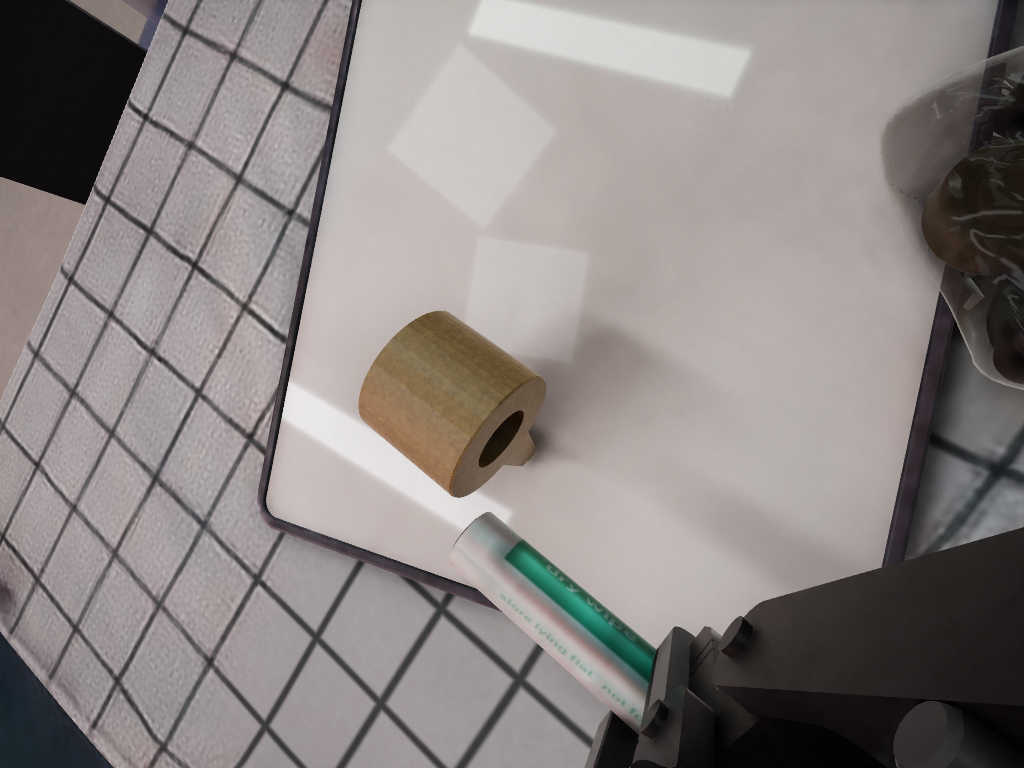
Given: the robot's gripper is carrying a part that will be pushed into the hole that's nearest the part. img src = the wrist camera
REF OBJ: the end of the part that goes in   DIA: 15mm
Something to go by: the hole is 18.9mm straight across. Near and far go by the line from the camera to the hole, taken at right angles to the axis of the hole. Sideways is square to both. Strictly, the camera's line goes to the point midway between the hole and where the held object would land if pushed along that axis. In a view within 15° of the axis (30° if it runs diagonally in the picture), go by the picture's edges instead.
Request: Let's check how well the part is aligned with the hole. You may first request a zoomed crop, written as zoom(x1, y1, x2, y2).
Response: zoom(300, 288, 780, 768)
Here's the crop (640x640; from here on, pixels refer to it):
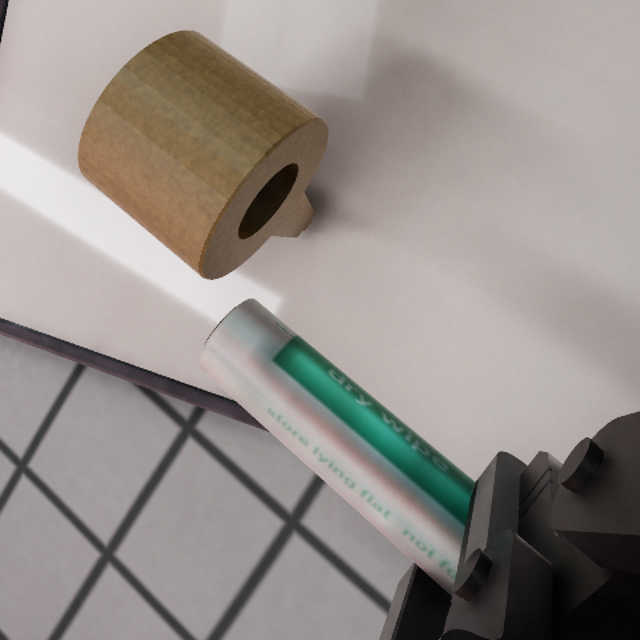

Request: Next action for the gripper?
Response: Move the part 23.7 mm up in the image and 13.1 mm away from the camera. Then push it straight in.
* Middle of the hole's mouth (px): (269, 201)
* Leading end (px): (223, 329)
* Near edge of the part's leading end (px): (213, 326)
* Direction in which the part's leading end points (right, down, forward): [-0.77, -0.56, 0.31]
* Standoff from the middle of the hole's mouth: 11.7 mm
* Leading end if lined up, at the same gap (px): (314, 236)
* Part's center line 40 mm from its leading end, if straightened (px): (411, 491)
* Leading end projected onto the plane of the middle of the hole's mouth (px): (174, 287)
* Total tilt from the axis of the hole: 0°
